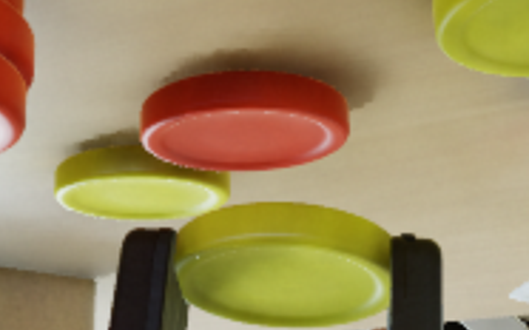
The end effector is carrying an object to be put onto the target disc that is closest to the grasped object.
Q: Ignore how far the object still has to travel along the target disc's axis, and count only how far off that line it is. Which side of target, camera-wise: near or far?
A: Near.
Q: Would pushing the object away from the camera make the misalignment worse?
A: No
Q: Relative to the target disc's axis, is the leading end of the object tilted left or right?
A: Right
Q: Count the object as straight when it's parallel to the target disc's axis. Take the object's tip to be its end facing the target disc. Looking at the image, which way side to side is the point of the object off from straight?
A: Right
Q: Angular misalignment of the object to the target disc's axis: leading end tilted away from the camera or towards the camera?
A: Away
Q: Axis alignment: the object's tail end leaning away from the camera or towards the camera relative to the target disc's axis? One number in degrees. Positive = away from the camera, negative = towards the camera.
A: -12
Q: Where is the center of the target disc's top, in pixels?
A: (246, 143)
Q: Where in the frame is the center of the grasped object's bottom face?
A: (286, 251)
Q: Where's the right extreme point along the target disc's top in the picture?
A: (350, 140)
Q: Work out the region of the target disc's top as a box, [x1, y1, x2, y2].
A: [141, 106, 350, 173]
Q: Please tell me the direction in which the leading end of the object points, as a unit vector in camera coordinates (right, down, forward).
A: [0.04, -0.88, 0.47]
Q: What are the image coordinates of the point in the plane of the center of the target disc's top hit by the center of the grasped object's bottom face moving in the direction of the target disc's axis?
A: (281, 121)
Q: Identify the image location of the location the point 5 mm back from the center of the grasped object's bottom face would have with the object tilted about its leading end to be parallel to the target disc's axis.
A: (288, 287)
